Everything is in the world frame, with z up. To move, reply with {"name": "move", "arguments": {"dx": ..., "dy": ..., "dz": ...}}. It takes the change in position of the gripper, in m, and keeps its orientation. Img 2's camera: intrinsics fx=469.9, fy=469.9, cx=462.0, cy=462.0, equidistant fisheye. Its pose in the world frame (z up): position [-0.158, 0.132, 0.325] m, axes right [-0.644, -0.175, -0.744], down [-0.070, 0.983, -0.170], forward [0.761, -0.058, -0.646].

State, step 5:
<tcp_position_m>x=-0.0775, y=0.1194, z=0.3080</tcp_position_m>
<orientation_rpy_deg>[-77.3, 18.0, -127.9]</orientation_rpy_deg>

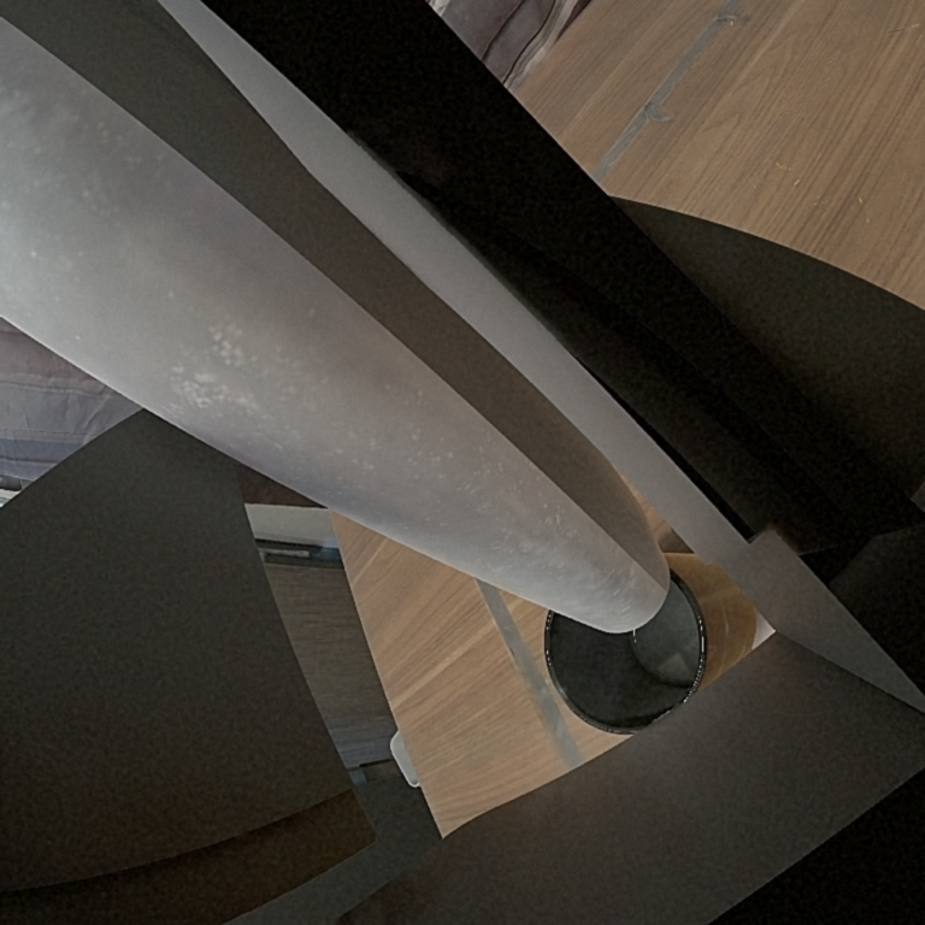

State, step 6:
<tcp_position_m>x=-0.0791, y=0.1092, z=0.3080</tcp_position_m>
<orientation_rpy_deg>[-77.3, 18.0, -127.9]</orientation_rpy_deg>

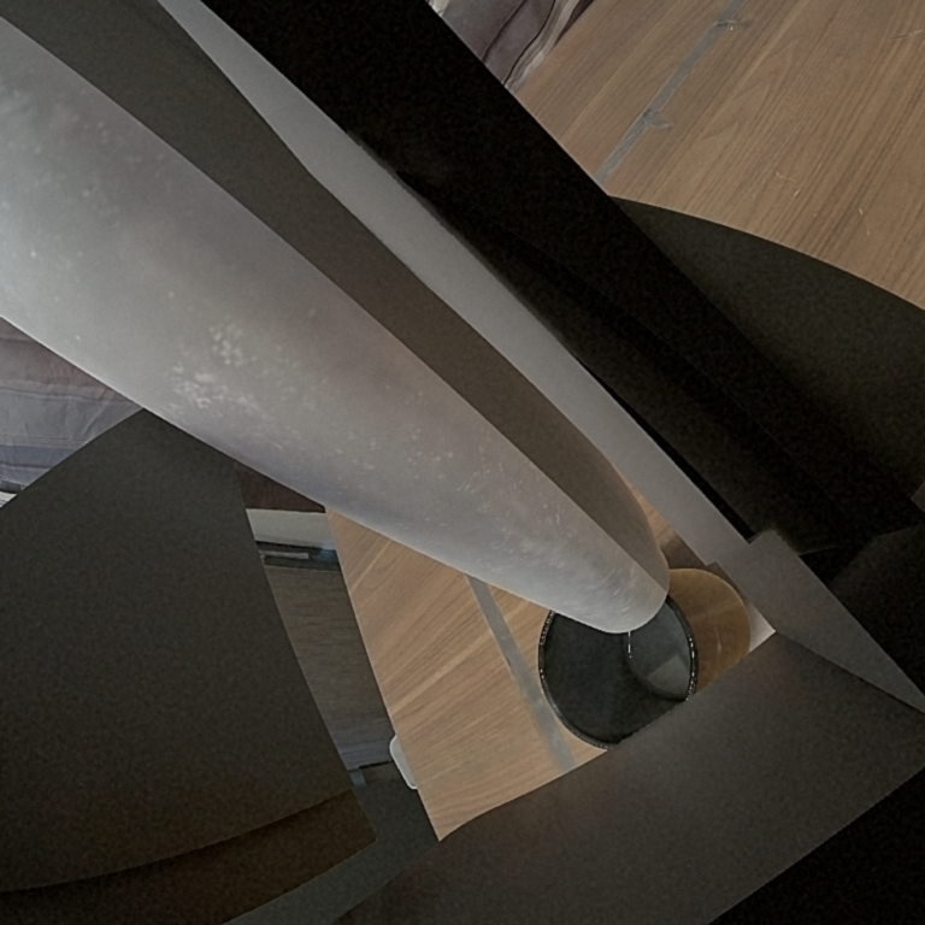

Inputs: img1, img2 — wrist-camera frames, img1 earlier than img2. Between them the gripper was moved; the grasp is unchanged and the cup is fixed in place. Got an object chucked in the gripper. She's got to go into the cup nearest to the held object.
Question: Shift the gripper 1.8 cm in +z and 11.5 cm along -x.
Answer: {"name": "move", "arguments": {"dx": -0.1150, "dy": 0.0000, "dz": 0.0180}}
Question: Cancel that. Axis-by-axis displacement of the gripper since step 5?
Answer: x=-0.0016, y=-0.0102, z=0.0000
